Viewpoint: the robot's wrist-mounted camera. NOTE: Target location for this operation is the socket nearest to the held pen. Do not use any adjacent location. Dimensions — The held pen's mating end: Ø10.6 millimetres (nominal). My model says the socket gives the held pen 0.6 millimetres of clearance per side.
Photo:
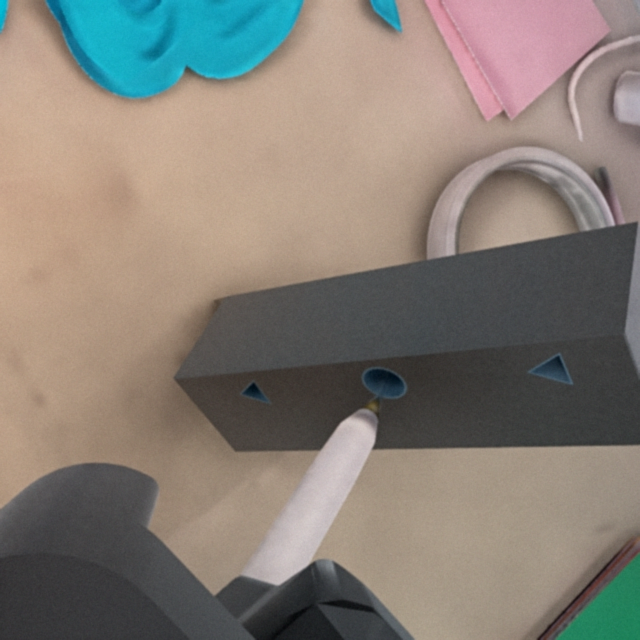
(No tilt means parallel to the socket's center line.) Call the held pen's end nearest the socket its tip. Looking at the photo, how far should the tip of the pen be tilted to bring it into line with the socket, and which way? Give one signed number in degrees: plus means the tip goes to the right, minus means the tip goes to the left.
-7°
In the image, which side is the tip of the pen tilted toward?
Right
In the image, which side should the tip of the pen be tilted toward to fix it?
Left
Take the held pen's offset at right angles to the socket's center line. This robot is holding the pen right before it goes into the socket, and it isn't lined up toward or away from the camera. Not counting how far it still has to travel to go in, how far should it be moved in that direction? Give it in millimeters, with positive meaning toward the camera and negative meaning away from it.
-4.3 mm
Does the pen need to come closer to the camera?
No.
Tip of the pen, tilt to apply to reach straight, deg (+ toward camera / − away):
11°
